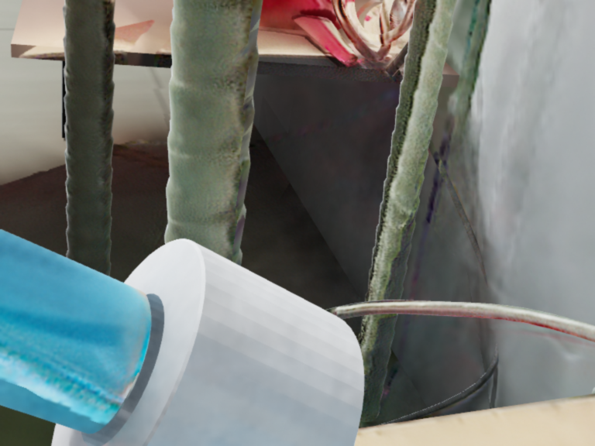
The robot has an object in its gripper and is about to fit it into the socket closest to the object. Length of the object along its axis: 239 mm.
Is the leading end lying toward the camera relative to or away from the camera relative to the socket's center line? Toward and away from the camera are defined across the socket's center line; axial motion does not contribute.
away

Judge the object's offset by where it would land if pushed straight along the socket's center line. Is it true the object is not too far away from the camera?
No

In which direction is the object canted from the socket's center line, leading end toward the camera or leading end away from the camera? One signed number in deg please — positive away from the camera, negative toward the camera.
1.2

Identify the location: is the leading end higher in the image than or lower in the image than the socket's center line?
higher

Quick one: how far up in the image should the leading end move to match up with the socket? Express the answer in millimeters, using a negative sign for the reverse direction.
-1

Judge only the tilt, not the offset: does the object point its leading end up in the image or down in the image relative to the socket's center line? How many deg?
3.2° up

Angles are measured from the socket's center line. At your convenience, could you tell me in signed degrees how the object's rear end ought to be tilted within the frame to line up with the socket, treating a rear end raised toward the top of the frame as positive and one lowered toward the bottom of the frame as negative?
+3.2°
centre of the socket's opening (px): (121, 368)
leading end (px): (117, 361)
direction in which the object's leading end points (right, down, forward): [0.80, 0.39, 0.45]
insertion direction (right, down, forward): [0.79, 0.44, 0.43]
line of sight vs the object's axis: 69.6°
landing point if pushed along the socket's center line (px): (122, 363)
